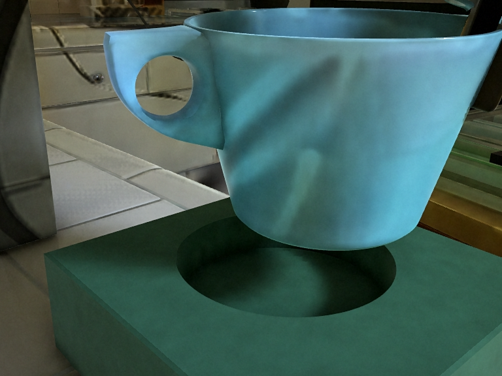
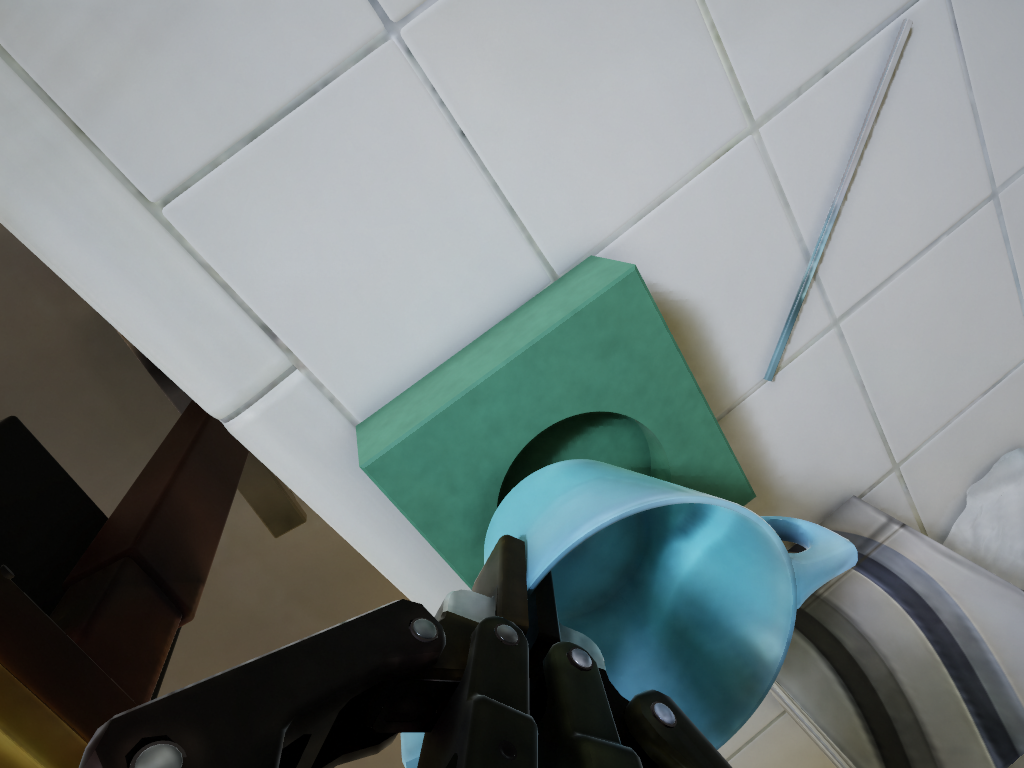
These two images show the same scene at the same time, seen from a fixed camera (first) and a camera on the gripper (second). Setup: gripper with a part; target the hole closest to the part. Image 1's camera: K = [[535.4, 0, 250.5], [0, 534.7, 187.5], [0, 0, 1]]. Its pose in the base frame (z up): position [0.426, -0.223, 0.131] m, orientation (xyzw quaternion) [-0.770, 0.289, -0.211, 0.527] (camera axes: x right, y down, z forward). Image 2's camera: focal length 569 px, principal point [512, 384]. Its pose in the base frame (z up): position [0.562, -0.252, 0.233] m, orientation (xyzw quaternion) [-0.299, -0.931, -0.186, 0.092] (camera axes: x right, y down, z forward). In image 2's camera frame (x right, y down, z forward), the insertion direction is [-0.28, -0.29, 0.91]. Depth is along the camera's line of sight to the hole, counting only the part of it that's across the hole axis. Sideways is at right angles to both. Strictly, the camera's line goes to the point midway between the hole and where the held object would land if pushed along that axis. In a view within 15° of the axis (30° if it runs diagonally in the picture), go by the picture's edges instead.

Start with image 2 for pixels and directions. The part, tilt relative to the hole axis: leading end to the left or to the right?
Left

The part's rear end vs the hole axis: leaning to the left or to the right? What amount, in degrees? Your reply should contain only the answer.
Right, 2°

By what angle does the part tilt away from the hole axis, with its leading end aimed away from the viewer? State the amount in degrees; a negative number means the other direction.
1
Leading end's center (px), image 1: [324, 207]
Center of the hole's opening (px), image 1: [284, 254]
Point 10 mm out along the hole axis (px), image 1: [286, 229]
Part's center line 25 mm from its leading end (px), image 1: [328, 142]
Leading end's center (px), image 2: [566, 537]
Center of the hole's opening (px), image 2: [587, 499]
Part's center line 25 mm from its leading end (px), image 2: [594, 574]
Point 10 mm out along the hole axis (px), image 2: [597, 511]
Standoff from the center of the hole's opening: 15.1 mm
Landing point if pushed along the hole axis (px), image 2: [552, 517]
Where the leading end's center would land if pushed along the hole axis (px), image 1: [321, 245]

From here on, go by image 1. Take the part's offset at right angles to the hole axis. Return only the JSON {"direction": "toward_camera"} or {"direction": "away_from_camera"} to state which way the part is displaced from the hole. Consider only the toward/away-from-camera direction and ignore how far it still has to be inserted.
{"direction": "away_from_camera"}

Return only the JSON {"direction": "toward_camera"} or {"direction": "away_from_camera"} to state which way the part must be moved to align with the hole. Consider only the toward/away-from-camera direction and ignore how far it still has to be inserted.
{"direction": "toward_camera"}
